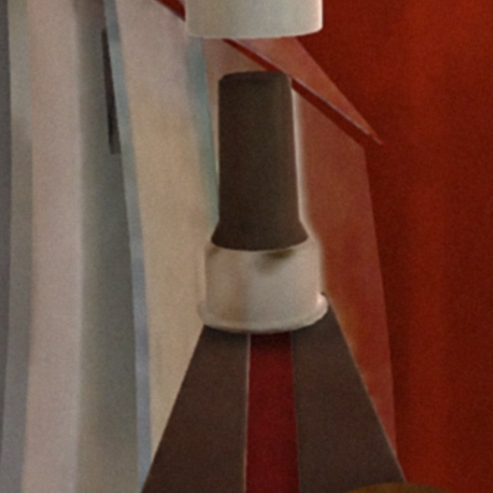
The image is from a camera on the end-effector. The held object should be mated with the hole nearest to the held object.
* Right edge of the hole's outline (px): (313, 27)
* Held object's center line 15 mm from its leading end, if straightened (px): (259, 205)

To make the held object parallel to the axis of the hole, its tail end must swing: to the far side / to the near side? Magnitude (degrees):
0°
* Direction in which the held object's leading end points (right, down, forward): [-0.03, -0.99, -0.12]
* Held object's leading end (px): (254, 75)
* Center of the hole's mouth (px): (254, 30)
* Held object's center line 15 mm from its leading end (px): (258, 205)

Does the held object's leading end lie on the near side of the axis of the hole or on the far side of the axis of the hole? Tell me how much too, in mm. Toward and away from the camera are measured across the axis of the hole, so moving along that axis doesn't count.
1.8 mm to the far side
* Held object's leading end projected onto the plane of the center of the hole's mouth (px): (252, 28)

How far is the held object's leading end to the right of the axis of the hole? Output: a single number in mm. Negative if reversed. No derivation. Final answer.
-0.2
